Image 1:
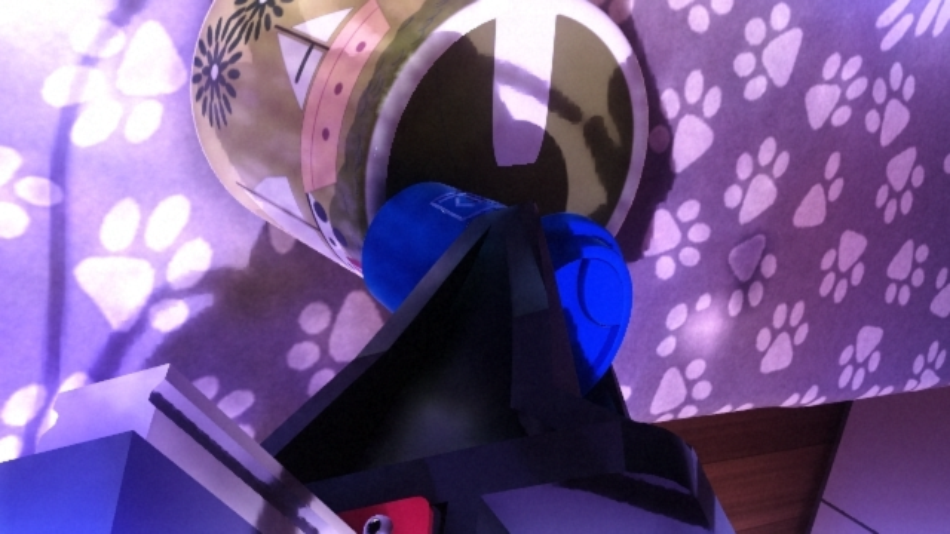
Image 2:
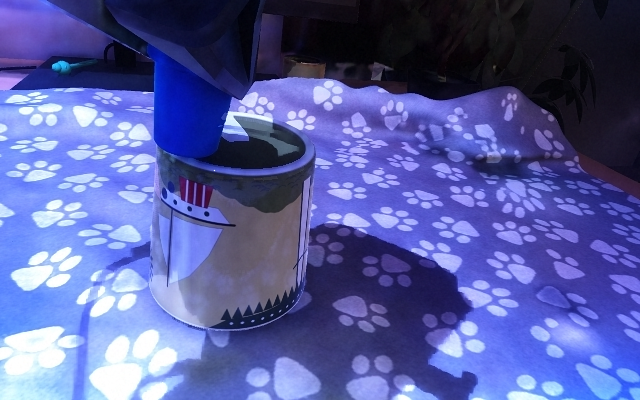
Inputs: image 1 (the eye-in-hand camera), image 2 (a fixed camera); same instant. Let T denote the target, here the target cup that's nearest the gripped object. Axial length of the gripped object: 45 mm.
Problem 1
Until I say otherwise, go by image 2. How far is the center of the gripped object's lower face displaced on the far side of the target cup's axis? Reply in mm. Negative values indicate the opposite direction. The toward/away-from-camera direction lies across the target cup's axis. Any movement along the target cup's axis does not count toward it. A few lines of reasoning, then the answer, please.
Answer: Image 2: leading end at (186, 144), target cup at (239, 139)
Image 1: leading end at (413, 243), target cup at (518, 163)
Let g be the gap along the axis, d the offset away from image 2's camera, and s the offset to the right in image 2
s ≈ -23.9 mm
In image 2 it looks -3.6 mm out along the axis: 0.93 g + 0.37 d + 0.02 s = -3.6
In image 1 it looks 22.8 mm across the axis (down is positive): -0.99 d - 0.13 s = 22.8
Solving: g = 4.6 mm, d = -19.9 mm
Answer: -19.9

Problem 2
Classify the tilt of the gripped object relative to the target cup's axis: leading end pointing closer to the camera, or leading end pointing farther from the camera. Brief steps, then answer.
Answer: Leading end at (186, 144)
20 mm back along its center line: (192, 101)
If it were straight, that would be at (185, 99)
The difference has a component of 0.5 px closer to the camera
At about 0.73 px/mm, that's 0.5 / 0.73 = 0.7 mm
Its tail end leans asin(0.7 / 20) = 2° that way, so its leading end points farther from the camera
Answer: Farther

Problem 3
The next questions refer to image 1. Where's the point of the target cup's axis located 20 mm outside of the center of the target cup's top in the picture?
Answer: (575, 187)

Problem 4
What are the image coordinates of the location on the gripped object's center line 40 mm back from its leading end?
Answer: (550, 322)

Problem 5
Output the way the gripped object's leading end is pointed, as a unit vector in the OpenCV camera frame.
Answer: [-0.64, -0.36, 0.68]

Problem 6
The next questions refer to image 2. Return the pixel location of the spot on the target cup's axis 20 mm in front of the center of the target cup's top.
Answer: (240, 100)

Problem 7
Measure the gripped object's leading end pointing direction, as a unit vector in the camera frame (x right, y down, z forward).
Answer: [-0.27, 0.84, 0.46]

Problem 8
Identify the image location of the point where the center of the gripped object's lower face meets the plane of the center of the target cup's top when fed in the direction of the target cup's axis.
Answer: (186, 154)

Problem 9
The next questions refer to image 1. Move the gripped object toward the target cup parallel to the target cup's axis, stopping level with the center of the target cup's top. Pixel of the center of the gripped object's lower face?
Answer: (402, 236)
